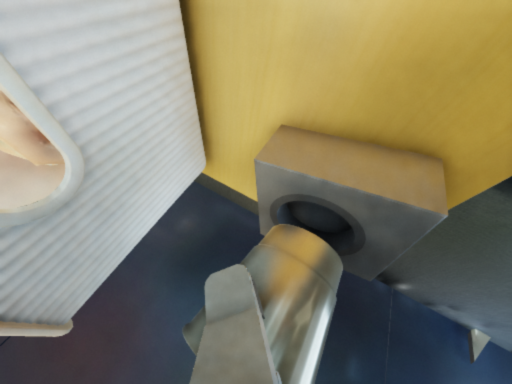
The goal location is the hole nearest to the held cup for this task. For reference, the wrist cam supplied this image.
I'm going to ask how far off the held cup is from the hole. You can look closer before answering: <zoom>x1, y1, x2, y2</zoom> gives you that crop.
<zoom>200, 174, 410, 384</zoom>
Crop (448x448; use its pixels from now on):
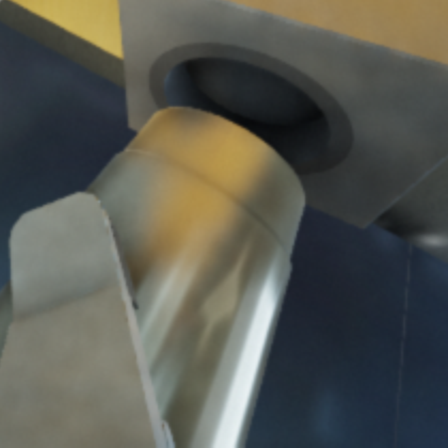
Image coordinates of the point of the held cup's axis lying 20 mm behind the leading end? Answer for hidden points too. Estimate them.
(191, 218)
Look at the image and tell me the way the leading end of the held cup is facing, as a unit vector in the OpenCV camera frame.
[0.56, -0.67, 0.49]
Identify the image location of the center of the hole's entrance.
(239, 115)
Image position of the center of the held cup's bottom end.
(223, 158)
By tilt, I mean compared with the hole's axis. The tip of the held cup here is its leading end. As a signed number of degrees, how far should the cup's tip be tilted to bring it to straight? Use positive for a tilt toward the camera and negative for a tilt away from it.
-2°
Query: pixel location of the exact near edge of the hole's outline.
(258, 66)
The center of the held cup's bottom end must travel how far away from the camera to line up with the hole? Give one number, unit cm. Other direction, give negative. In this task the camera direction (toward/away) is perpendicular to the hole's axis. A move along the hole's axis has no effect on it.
0.01
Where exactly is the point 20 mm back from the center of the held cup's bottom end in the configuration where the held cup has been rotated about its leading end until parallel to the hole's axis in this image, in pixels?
(199, 221)
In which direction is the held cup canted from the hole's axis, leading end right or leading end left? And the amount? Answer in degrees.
6° right
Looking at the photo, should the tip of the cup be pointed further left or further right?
It should be pointed further left.
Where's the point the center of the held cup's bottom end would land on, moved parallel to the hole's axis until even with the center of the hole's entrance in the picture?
(240, 115)
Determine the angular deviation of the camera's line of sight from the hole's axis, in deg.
57
